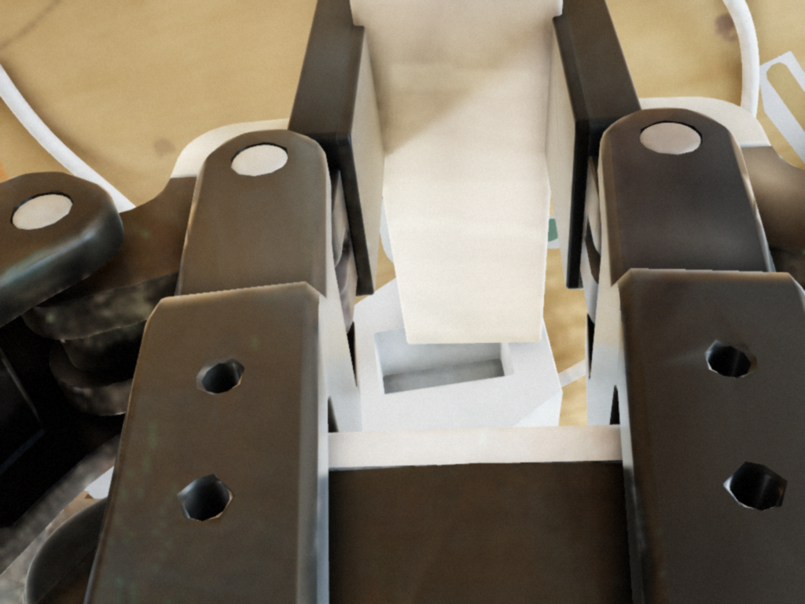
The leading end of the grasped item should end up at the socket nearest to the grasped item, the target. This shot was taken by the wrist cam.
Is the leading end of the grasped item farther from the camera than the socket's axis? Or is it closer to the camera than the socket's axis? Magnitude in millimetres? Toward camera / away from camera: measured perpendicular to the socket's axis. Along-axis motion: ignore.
farther, 1 mm
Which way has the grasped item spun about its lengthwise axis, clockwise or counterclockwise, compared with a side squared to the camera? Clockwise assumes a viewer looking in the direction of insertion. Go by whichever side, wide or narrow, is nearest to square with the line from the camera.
clockwise
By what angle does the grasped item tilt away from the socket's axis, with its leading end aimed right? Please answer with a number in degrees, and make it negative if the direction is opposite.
0
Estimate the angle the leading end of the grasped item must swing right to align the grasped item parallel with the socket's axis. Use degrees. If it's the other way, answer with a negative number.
0
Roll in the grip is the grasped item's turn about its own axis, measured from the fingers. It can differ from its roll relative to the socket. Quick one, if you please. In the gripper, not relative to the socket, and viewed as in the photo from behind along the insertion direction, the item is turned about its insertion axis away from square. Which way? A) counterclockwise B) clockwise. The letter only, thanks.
B
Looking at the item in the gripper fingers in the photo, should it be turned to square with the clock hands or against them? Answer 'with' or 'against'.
against
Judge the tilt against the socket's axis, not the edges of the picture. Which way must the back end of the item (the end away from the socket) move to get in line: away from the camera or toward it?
Toward it
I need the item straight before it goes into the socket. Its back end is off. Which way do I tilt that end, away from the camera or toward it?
Toward the camera.
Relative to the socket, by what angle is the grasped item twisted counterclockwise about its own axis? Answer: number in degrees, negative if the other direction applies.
-9
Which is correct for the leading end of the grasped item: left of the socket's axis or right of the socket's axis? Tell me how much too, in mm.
right, 6 mm
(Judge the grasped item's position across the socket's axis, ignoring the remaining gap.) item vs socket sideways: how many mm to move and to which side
6 mm, left
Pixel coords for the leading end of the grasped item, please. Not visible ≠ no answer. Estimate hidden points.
(473, 316)
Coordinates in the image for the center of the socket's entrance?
(442, 353)
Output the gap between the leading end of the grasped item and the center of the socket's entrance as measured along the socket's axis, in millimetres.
10 mm
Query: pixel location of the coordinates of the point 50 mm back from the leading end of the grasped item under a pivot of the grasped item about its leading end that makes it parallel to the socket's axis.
(466, 119)
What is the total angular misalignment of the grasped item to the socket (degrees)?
2°
